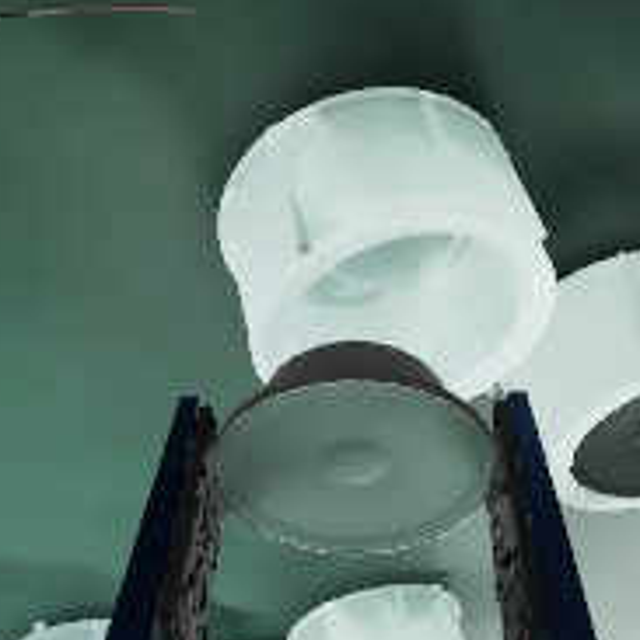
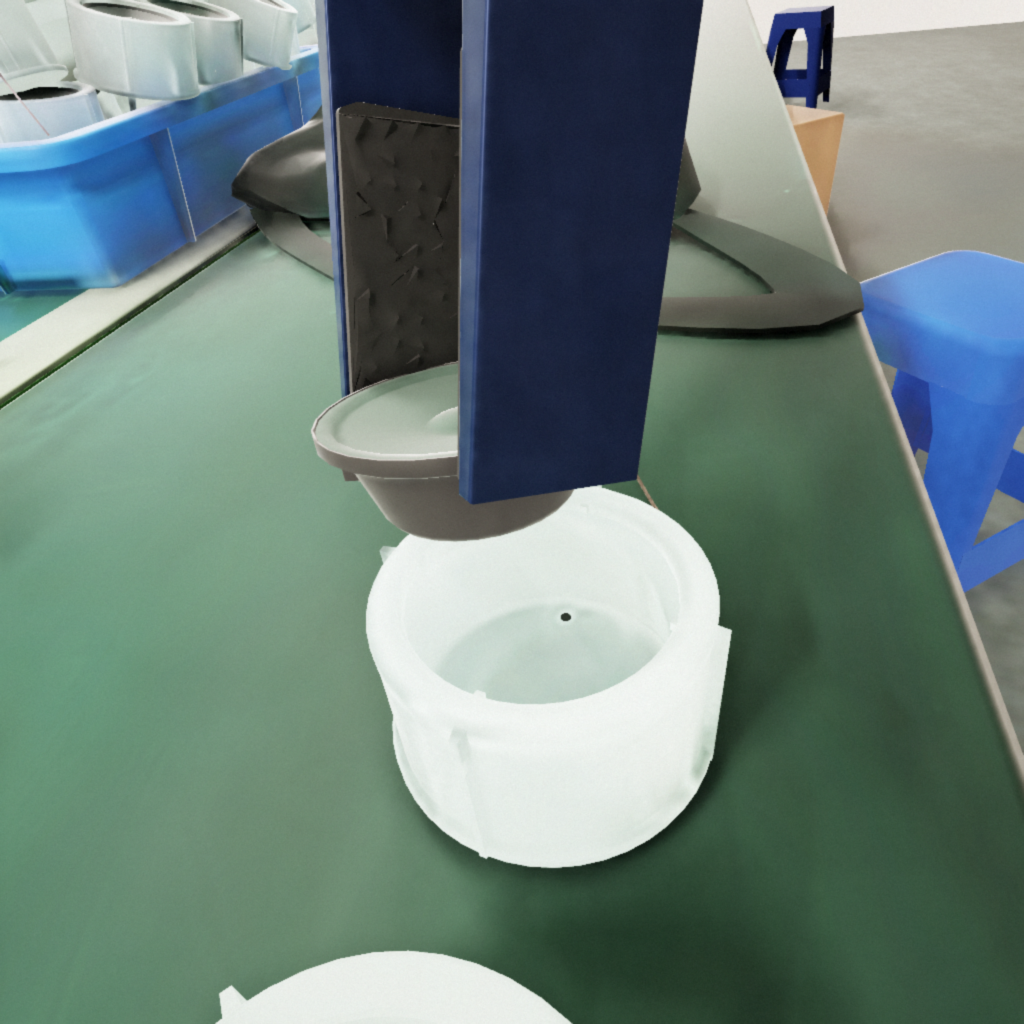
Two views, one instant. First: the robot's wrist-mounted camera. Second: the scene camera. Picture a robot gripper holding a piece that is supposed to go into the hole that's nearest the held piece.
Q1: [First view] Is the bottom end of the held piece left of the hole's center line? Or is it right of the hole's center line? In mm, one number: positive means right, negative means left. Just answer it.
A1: -13.8
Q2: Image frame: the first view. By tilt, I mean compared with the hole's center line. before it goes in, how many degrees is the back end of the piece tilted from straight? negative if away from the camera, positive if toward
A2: +5.7°
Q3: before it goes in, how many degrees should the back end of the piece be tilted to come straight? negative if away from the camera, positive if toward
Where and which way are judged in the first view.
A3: -5.7°
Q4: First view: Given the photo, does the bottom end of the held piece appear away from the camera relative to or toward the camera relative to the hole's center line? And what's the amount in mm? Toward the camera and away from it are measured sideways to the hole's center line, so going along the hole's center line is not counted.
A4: away, 0.2 mm
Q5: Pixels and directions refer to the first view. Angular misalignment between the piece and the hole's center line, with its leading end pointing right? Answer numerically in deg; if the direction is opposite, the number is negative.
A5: +10.8
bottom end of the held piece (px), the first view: (354, 395)
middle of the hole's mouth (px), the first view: (408, 329)
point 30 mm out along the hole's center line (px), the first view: (447, 448)
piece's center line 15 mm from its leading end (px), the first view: (354, 456)
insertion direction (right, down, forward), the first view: [-0.16, -0.70, 0.69]
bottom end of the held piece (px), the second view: (482, 501)
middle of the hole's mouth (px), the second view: (538, 585)
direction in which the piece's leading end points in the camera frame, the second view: [0.14, 0.88, 0.45]
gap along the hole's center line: 12.0 mm
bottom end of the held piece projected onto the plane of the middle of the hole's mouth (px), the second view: (490, 550)
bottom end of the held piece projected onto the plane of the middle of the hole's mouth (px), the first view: (341, 350)
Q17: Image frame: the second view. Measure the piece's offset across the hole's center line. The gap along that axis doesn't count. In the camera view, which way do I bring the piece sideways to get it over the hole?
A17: To the right
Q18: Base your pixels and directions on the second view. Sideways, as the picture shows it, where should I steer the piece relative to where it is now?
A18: Further right
